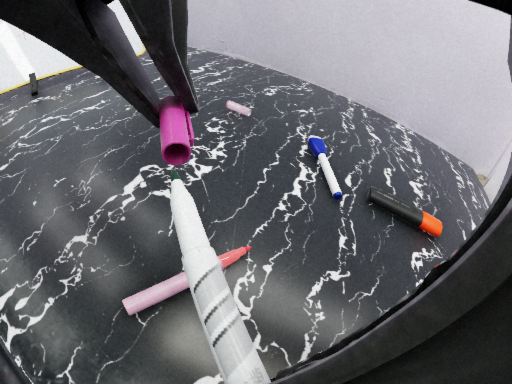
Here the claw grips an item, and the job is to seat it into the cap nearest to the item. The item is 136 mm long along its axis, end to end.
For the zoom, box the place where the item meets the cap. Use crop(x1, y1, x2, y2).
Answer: crop(80, 130, 210, 260)
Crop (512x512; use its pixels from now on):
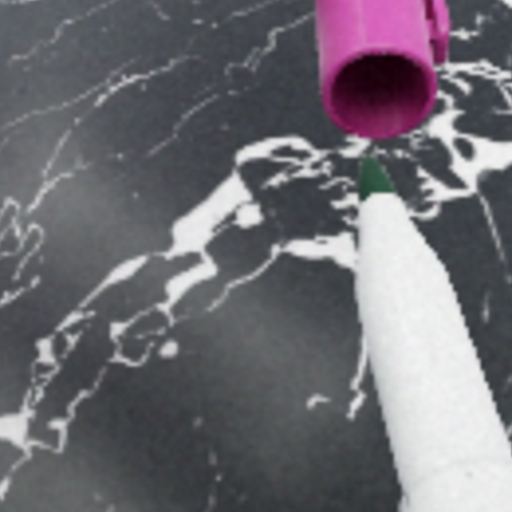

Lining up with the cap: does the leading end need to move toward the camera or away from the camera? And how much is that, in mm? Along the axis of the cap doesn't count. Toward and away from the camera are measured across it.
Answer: 6 mm toward

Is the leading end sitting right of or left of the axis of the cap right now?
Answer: Left

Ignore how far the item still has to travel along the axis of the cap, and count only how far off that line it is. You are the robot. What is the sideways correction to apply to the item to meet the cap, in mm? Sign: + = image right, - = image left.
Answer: +2 mm

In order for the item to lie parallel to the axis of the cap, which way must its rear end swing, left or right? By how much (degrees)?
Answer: 5° left

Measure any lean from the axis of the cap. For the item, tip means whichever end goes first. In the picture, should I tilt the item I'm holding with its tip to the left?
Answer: No

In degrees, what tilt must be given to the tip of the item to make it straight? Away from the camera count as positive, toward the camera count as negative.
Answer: +3°

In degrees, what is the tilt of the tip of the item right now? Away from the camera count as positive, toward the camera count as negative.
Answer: -3°

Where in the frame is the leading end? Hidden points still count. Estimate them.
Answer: (367, 158)

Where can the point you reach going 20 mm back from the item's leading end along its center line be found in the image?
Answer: (411, 322)

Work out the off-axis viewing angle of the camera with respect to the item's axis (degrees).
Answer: 43

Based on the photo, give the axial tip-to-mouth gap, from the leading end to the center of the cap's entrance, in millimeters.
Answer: 2

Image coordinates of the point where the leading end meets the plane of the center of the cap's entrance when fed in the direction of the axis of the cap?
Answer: (366, 147)
